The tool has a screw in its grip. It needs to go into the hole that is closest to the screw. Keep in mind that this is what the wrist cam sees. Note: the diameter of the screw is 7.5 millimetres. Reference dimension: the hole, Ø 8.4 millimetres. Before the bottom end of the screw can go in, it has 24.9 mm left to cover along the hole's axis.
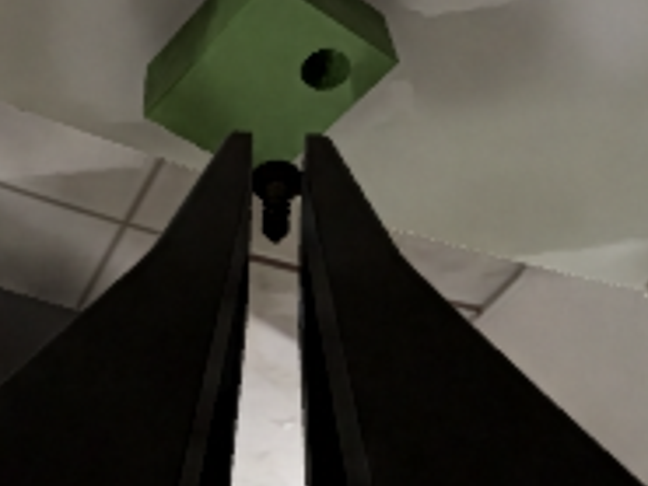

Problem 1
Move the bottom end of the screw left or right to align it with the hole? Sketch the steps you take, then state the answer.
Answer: Leading end at (277, 179), hole at (325, 69)
Gap along the axis ≈ 24.9 mm
Pushed straight in, it lands at (264, 70)
Its miss has a component of 60.4 px left
Scale that way ≈ 6.17 px/mm
Offset = 60.4 / 6.17 = 9.8 mm
Answer: right

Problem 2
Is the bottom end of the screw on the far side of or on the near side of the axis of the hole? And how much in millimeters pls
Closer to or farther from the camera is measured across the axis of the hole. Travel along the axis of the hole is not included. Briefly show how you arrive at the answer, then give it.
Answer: Leading end at (277, 179), hole at (325, 69)
Gap along the axis ≈ 24.9 mm
Pushed straight in, it lands at (264, 70)
Its miss has a component of 9.0 px to the near side
Scale that way ≈ 4.84 px/mm
Offset = 9.0 / 4.84 = 1.9 mm
Answer: near side, 1.9 mm

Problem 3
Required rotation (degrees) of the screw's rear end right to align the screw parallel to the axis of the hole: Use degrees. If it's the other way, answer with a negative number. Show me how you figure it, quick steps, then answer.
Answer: Leading end at (277, 179)
10 mm back along its center line: (275, 229)
If it were straight, that would be at (283, 232)
The difference has a component of 7.1 px left
At about 7.74 px/mm, that's 7.1 / 7.74 = 0.9 mm
Its rear end leans asin(0.9 / 10) = 5° that way, so its leading end points right
Answer: 5
